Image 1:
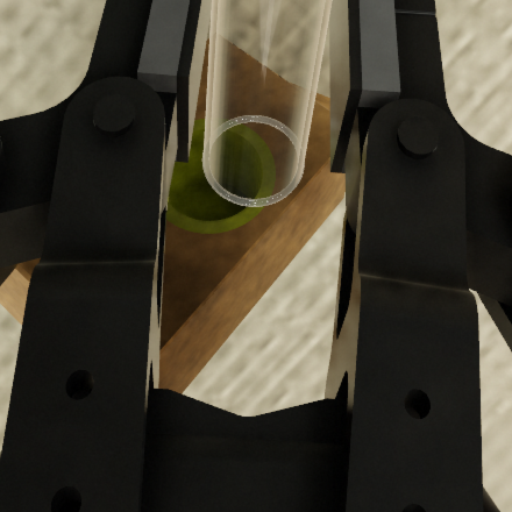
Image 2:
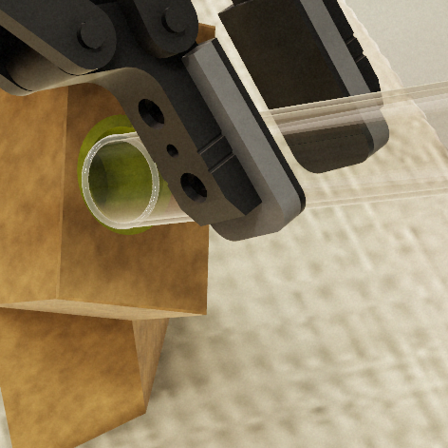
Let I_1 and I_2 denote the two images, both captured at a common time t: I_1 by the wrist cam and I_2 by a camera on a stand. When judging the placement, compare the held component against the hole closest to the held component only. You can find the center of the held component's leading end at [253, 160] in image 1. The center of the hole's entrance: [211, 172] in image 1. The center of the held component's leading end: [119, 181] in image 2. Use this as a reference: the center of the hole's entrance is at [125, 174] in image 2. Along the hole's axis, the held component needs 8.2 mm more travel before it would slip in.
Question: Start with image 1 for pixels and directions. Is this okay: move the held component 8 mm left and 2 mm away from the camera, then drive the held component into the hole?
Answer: Yes. It's already straight, so go ahead.
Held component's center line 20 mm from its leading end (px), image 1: [260, 98]
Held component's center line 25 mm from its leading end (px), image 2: [191, 172]
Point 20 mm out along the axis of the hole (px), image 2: [183, 165]
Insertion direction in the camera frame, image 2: [-0.63, 0.13, 0.77]
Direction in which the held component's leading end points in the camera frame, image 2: [-0.62, 0.11, 0.78]
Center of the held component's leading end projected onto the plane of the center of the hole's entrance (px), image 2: [96, 185]
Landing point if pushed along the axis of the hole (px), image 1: [251, 183]
